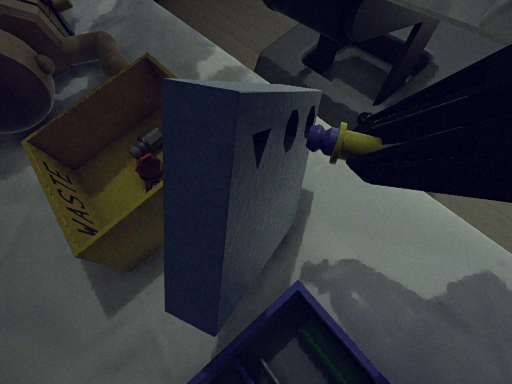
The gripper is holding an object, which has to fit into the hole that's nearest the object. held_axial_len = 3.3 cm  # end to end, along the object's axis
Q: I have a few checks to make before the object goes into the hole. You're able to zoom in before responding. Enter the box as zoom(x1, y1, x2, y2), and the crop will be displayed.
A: zoom(250, 80, 400, 230)
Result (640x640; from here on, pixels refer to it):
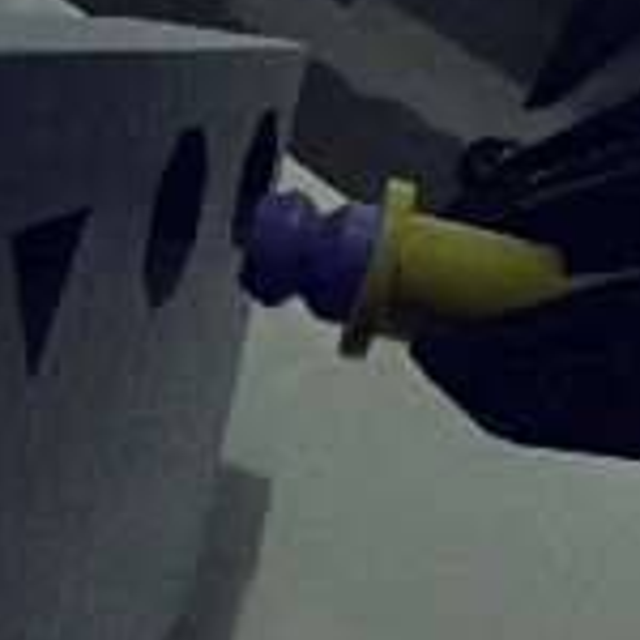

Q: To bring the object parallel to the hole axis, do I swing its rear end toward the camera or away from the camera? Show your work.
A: If it were straight, the object would be seen about 79° from end-on
It's seen about 87° from end-on
Its rear end leans 87 - 79 = 8° away from the camera, so its leading end points toward the camera
=> toward

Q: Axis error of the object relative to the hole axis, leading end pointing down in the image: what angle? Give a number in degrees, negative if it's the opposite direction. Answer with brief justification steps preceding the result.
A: Leading end at [249, 241]
30 mm back along its center line: [516, 304]
If it were straight, that would be at [522, 299]
The difference has a component of 6.7 px down in the image
At about 9.52 px/mm, that's 6.7 / 9.52 = 0.7 mm
Its rear end leans asin(0.7 / 30) = 1° that way, so its leading end points up in the image
=> -1

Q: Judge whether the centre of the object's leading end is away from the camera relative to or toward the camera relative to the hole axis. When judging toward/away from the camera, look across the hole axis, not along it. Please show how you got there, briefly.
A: Leading end at [249, 241], hole at [176, 219]
Gap along the axis ≈ 7.2 mm
Pushed straight in, it lands at [190, 228]
Its miss has a component of 15.5 px away from the camera
Scale that way ≈ 2.23 px/mm
Offset = 15.5 / 2.23 = 7.0 mm
=> away

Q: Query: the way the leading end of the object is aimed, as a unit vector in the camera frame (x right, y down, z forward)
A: [-0.95, -0.27, 0.18]
